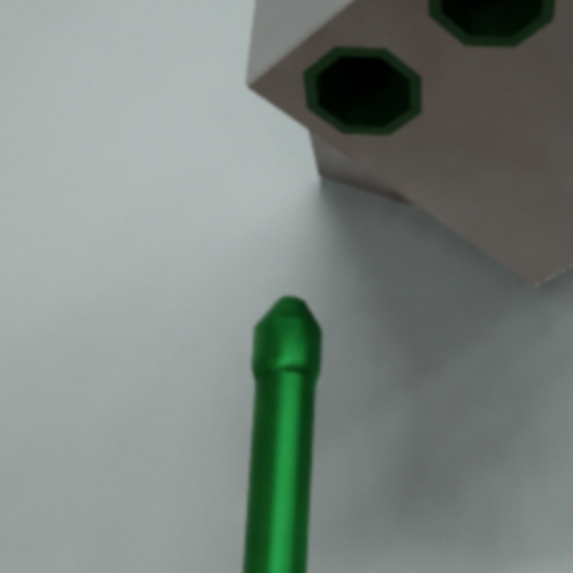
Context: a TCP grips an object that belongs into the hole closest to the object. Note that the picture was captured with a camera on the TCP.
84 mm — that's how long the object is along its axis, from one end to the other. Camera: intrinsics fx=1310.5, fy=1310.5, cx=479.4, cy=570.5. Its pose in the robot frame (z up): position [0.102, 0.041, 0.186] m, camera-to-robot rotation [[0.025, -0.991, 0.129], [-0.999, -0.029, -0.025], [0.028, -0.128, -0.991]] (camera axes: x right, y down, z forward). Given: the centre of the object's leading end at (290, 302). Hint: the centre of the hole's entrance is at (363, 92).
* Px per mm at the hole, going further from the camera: 7.3

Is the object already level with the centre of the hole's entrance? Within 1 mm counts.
No
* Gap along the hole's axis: 26.6 mm
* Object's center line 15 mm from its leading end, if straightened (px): (277, 444)
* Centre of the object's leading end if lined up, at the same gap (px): (348, 310)
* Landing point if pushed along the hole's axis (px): (310, 83)

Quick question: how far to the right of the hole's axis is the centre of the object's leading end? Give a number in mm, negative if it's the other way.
-5.3

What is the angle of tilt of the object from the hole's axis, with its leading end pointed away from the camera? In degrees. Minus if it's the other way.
-3

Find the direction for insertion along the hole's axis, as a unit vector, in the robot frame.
[0.96, 0.00, -0.30]

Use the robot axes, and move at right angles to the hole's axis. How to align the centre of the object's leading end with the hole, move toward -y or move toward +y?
-y

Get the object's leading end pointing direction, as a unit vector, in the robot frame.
[0.97, 0.02, -0.24]

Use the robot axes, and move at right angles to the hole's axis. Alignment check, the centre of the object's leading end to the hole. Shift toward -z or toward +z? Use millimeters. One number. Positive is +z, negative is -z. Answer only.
-1.0

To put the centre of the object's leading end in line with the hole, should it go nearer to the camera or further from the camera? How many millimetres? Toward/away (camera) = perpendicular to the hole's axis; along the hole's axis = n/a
0.4 mm further

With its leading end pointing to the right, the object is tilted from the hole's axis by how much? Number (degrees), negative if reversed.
-2

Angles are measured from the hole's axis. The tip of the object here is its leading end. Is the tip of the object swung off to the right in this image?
No.
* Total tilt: 3 degrees
